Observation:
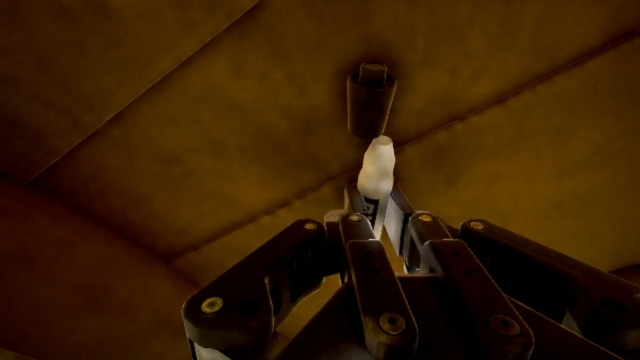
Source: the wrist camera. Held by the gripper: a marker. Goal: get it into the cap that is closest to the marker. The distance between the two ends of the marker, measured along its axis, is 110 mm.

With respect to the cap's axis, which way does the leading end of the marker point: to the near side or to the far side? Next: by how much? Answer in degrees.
0°
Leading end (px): [382, 140]
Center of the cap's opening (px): [365, 129]
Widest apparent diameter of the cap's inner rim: 34 px
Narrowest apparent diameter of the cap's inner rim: 18 px
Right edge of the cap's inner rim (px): [382, 131]
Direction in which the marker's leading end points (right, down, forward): [0.02, -0.75, -0.66]
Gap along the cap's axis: 5.3 mm
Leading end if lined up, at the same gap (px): [364, 139]
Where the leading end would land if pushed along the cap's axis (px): [384, 130]
